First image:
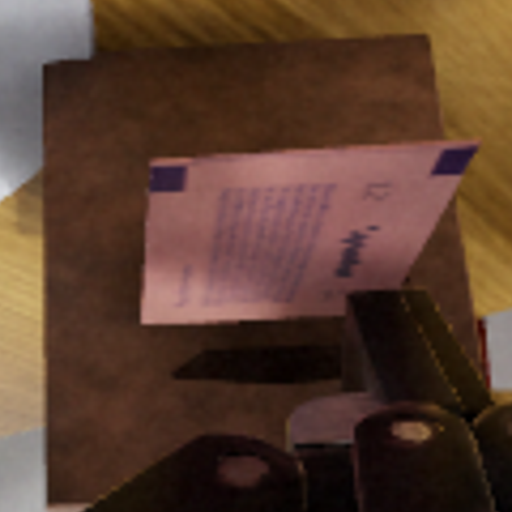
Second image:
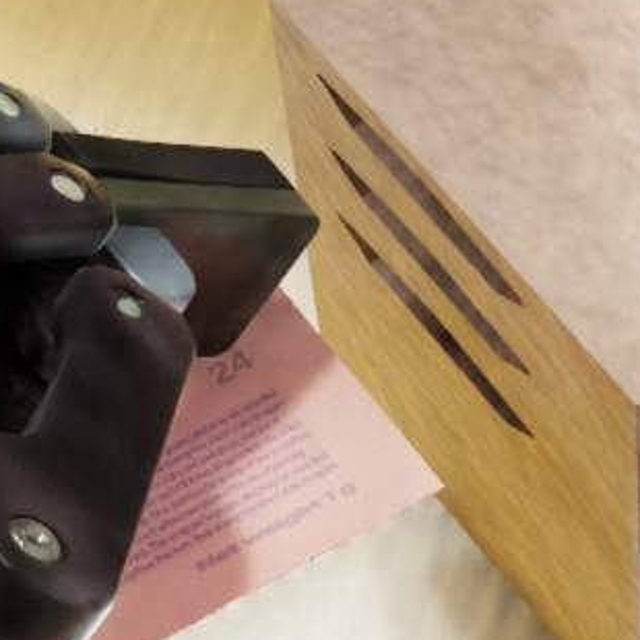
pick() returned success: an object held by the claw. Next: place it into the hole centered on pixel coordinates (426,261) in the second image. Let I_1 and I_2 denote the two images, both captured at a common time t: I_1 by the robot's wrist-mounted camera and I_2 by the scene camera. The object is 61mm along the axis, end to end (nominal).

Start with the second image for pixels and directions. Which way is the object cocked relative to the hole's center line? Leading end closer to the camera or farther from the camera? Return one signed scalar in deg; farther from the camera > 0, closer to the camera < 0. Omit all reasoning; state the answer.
5

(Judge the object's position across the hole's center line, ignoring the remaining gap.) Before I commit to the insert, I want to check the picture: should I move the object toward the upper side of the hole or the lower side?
Move it toward the upper side in the picture.

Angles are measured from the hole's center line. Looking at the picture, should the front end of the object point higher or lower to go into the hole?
higher
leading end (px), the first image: [263, 318]
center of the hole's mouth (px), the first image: [295, 364]
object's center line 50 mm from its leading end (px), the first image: [305, 191]
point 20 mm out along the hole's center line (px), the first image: [308, 318]
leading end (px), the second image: [353, 374]
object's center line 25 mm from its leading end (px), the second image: [163, 479]
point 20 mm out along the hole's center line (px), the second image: [280, 354]
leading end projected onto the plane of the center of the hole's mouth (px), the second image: [458, 306]
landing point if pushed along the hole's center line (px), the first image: [257, 352]

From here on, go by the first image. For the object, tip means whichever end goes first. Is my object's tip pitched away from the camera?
Yes.

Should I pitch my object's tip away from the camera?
No.

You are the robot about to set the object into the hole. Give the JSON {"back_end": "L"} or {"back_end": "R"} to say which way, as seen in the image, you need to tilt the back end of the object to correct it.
{"back_end": "L"}

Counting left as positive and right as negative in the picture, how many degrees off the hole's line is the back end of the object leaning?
-3°
